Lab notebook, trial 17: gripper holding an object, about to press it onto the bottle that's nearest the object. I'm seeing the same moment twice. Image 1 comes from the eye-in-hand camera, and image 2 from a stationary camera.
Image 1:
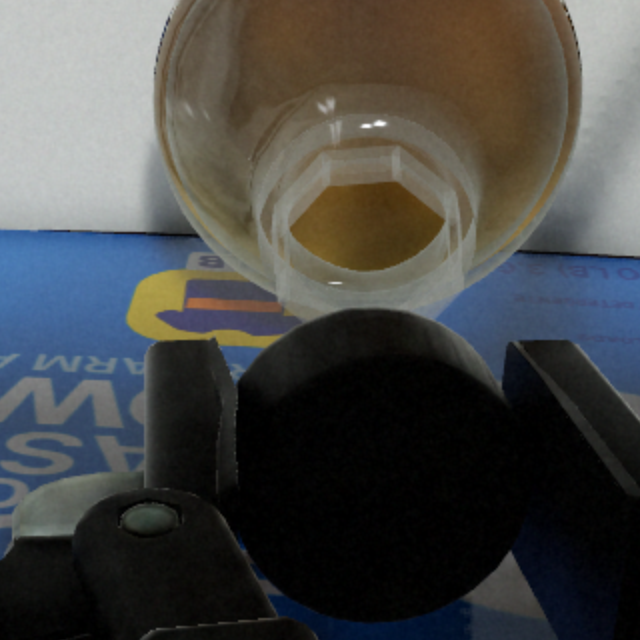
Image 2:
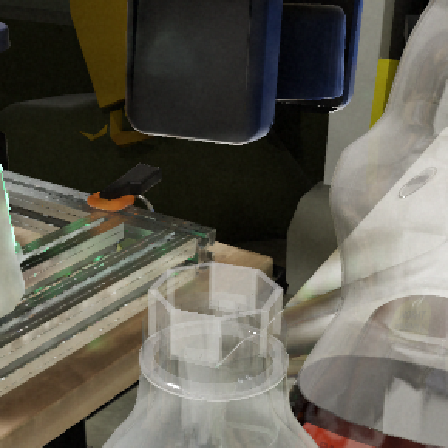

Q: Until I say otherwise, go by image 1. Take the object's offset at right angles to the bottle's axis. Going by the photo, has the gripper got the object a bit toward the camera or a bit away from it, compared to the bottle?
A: A bit away from the camera, 5.3 mm.

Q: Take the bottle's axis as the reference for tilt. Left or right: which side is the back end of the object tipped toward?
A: Right

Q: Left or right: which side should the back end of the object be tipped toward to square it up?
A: Left

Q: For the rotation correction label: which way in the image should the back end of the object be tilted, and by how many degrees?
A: Left, 10°

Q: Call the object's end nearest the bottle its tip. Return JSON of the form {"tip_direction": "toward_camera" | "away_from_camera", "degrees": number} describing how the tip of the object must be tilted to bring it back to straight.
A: {"tip_direction": "toward_camera", "degrees": 3}

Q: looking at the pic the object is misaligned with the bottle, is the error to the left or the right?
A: to the left

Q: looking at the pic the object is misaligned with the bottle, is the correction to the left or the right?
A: to the right

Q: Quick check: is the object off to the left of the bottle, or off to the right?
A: It's off to the left.
